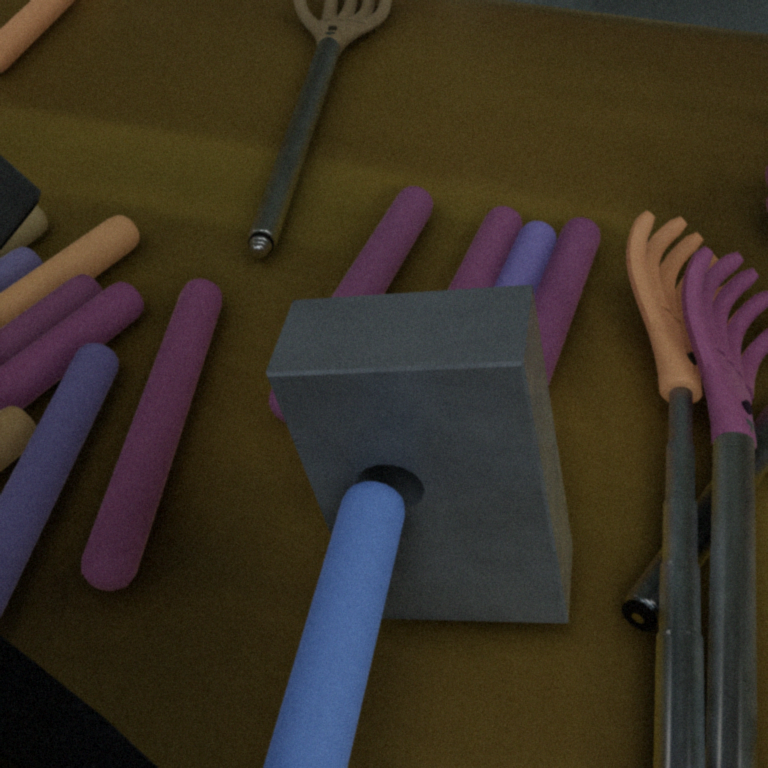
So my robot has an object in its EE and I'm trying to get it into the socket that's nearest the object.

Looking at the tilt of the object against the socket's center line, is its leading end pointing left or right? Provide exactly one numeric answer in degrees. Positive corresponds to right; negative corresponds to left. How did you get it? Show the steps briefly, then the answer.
Leading end at [375, 498]
50 mm back along its center line: [314, 732]
If it were straight, that would be at [319, 735]
The difference has a component of 5.6 px left
At about 6.18 px/mm, that's 5.6 / 6.18 = 0.9 mm
Its rear end leans asin(0.9 / 50) = 1° that way, so its leading end points right
So: 1

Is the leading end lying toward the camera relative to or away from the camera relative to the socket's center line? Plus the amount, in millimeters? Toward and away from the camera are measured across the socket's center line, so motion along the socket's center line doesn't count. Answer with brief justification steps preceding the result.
Leading end at [375, 498], socket at [390, 487]
Gap along the axis ≈ 2.5 mm
Pushed straight in, it lands at [378, 488]
Its miss has a component of 4.0 px away from the camera
Scale that way ≈ 3.2 px/mm
Offset = 4.0 / 3.2 = 1.2 mm
So: away, 1.2 mm

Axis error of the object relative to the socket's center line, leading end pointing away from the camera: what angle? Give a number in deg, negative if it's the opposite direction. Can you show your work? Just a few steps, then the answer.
If it were straight, the object would be seen about 52° from end-on
It's seen about 51° from end-on
Its rear end leans 52 - 51 = 1° toward the camera, so its leading end points away from the camera
So: 1

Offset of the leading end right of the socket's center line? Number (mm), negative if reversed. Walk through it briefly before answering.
Leading end at [375, 498], socket at [390, 487]
Gap along the axis ≈ 2.5 mm
Pushed straight in, it lands at [378, 488]
Its miss has a component of 11.7 px left
Scale that way ≈ 5.06 px/mm
Offset = 11.7 / 5.06 = 2.3 mm
So: -2.3
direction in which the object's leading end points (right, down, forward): [0.19, -0.68, 0.71]
